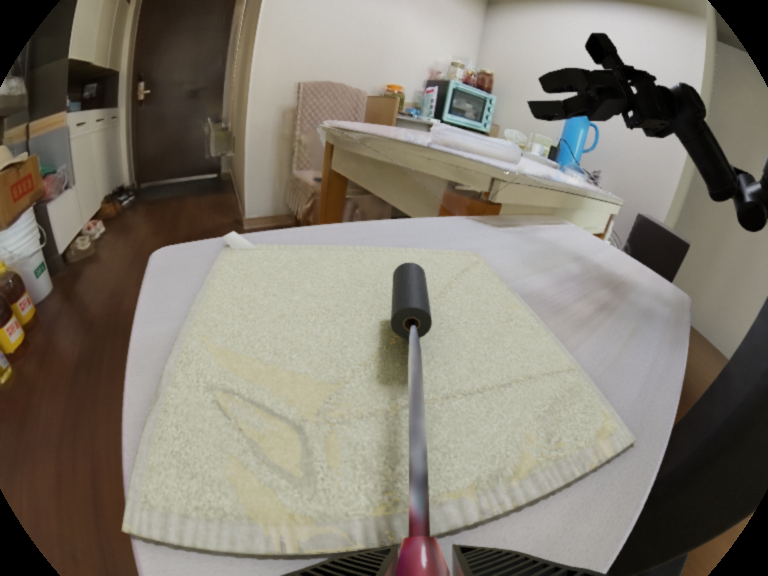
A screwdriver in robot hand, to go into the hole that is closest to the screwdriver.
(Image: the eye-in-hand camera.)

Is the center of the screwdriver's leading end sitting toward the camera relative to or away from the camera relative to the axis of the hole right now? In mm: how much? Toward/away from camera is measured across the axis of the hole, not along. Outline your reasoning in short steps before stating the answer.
Leading end at (413, 326), hole at (411, 324)
Gap along the axis ≈ 7.3 mm
Pushed straight in, it lands at (412, 317)
Its miss has a component of 6.4 px toward the camera
Scale that way ≈ 1.54 px/mm
Offset = 6.4 / 1.54 = 4.2 mm
Answer: Toward, 4.2 mm
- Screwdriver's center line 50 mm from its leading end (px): (415, 412)
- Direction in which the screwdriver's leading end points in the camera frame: [0.06, -0.53, 0.85]
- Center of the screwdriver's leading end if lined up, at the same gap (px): (411, 333)
